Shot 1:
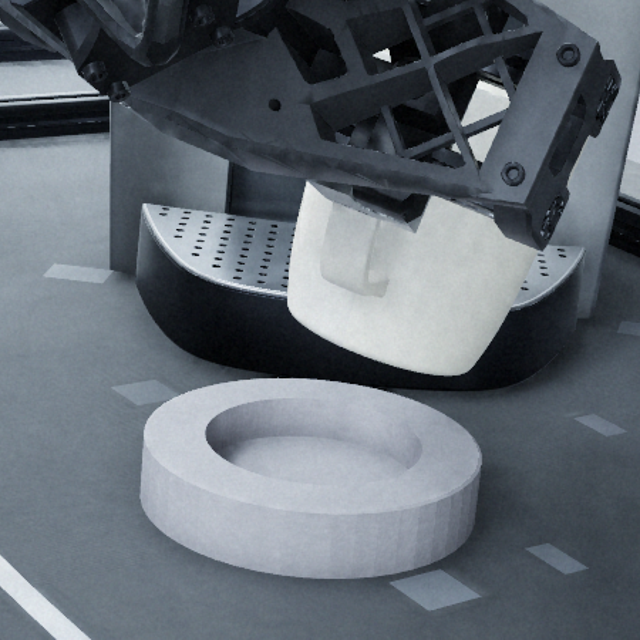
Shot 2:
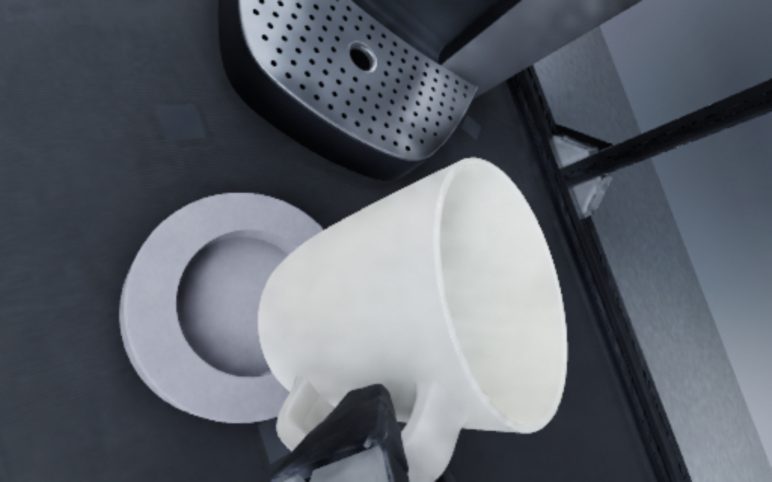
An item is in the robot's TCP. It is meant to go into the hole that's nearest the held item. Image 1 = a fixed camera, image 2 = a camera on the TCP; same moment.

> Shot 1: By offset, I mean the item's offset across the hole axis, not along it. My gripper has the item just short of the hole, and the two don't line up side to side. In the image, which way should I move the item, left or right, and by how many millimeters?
Left, 17 mm
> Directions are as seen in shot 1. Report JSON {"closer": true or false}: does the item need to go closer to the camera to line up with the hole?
{"closer": false}
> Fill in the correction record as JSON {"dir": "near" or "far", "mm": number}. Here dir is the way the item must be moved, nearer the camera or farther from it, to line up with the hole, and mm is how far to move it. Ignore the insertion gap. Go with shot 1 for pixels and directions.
{"dir": "far", "mm": 10}
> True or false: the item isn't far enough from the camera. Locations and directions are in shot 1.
True
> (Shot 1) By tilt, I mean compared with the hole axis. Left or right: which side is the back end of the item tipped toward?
Right
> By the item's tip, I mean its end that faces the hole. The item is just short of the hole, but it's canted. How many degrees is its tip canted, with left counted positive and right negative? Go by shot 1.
+14°
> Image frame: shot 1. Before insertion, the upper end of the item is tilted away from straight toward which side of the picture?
Right
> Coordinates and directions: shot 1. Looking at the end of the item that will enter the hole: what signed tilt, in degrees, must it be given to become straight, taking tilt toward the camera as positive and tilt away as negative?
-7°
